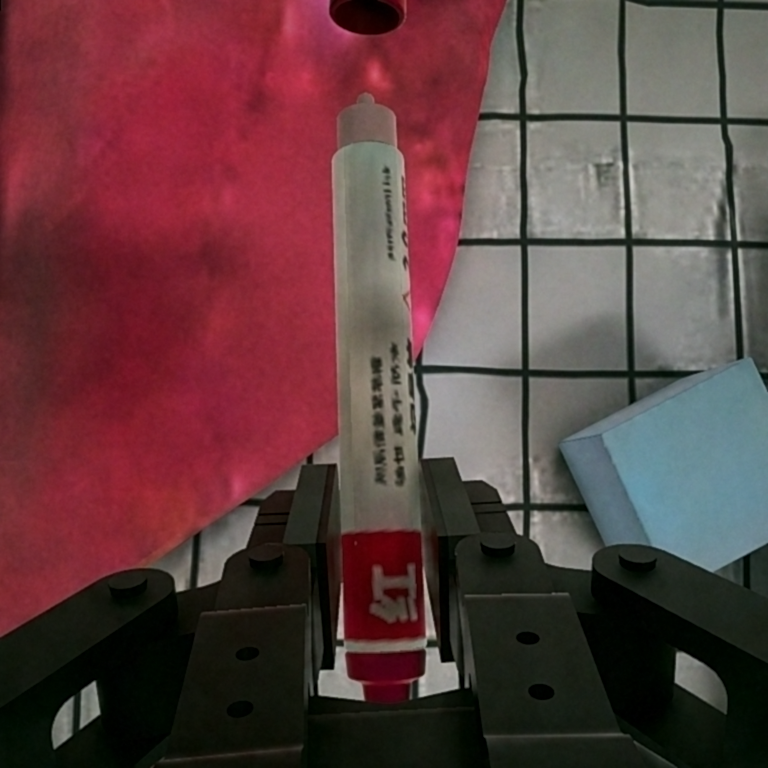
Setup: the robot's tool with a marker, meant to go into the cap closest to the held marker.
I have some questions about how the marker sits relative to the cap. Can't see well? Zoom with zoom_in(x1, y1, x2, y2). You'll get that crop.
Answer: zoom_in(220, 0, 580, 360)
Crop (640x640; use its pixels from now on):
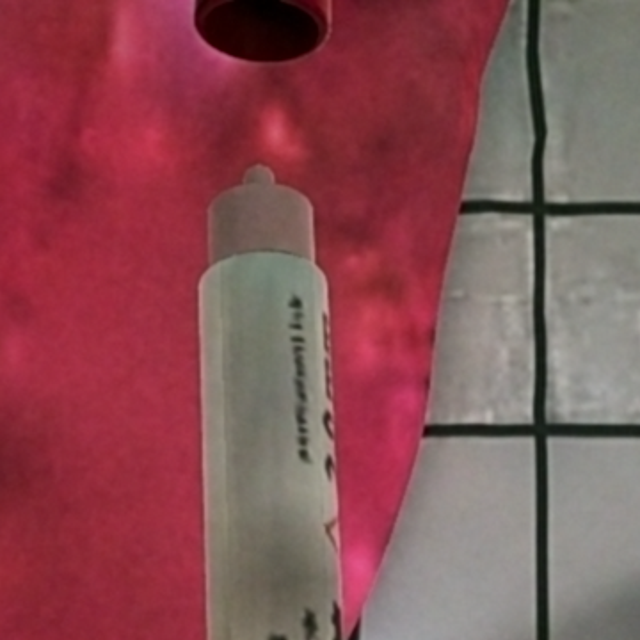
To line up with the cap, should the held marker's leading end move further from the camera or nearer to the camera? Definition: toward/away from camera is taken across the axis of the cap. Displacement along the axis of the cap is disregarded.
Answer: nearer
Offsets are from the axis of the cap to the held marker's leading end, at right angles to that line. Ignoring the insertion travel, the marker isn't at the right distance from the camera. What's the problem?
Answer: It's too far from the camera.
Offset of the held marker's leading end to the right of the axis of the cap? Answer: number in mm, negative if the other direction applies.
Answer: 0.6
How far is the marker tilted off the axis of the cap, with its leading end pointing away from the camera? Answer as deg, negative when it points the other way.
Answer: 8
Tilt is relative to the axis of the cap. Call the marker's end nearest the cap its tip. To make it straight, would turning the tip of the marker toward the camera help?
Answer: Yes
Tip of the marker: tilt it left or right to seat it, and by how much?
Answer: Right by 5°
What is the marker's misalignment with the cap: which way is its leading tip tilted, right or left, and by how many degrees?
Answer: Left, 5 degrees
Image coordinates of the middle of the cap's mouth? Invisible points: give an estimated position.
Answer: (261, 30)
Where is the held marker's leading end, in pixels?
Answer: (258, 167)
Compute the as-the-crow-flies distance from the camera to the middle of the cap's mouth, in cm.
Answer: 19.1 cm
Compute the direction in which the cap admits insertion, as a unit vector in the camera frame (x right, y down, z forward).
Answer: [0.05, -0.99, 0.09]
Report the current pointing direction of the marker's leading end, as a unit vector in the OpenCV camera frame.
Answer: [-0.04, -0.97, 0.23]
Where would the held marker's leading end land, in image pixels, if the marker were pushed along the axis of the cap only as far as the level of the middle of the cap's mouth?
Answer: (265, 40)
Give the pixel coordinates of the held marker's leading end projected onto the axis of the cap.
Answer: (254, 158)
